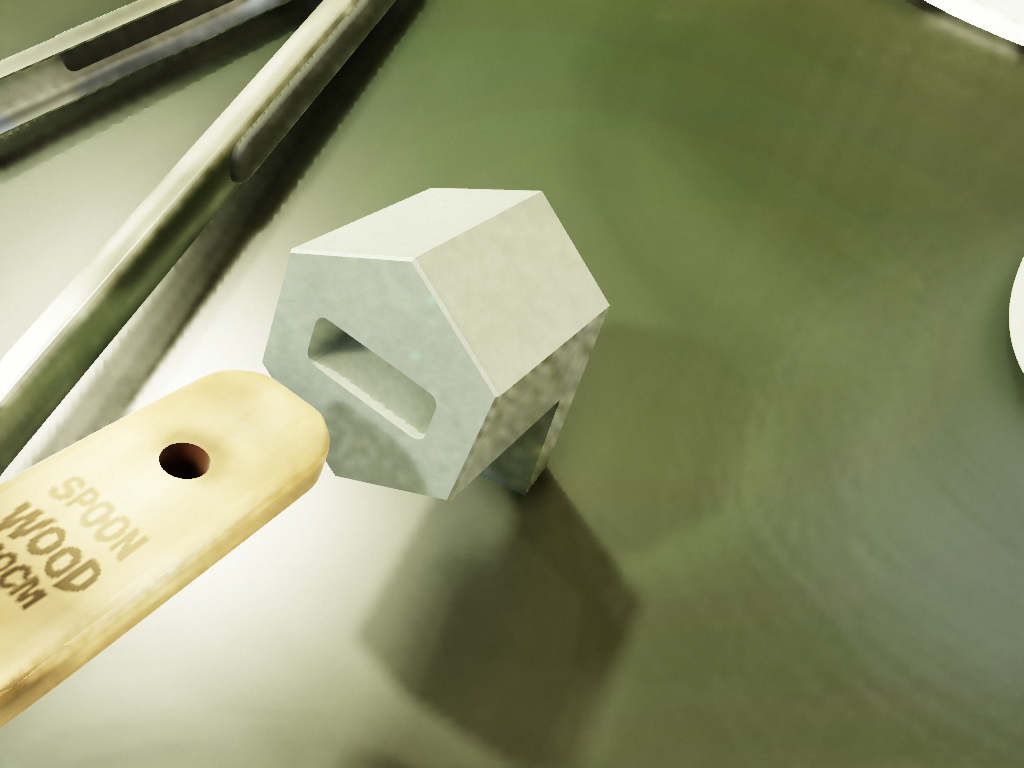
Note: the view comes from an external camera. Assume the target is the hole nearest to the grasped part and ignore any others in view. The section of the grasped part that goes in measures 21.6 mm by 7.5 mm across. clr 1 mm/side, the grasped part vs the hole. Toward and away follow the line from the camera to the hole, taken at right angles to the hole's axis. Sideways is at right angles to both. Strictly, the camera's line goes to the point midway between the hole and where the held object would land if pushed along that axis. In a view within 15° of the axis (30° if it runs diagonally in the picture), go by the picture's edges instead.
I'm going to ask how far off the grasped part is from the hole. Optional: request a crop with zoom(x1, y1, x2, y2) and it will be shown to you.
zoom(0, 130, 500, 630)
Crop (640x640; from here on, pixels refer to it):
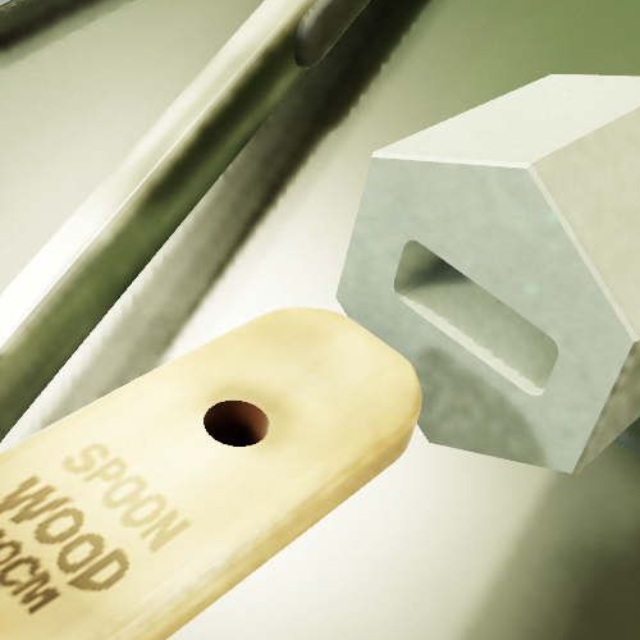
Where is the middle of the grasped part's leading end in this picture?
(376, 356)
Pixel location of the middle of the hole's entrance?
(473, 318)
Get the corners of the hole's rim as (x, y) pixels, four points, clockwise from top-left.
(407, 233), (563, 345), (539, 402), (390, 292)
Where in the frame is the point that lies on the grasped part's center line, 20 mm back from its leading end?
(244, 441)
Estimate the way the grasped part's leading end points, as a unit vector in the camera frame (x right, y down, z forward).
[0.48, -0.41, 0.78]
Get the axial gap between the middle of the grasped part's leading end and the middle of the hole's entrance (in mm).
12.7
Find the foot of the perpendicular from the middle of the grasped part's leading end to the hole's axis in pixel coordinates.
(404, 363)
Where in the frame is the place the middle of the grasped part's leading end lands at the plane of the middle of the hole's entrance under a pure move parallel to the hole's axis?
(446, 312)
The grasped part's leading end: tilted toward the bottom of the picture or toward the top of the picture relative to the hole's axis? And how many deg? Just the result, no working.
0 degrees
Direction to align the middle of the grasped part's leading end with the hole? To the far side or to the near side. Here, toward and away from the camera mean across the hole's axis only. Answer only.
near side
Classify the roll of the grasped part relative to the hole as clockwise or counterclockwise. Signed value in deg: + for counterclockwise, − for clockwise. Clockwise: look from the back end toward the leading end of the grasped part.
0
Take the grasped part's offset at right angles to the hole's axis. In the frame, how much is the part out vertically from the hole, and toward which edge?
2.3 mm, toward the top edge
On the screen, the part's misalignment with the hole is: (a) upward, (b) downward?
(a) upward
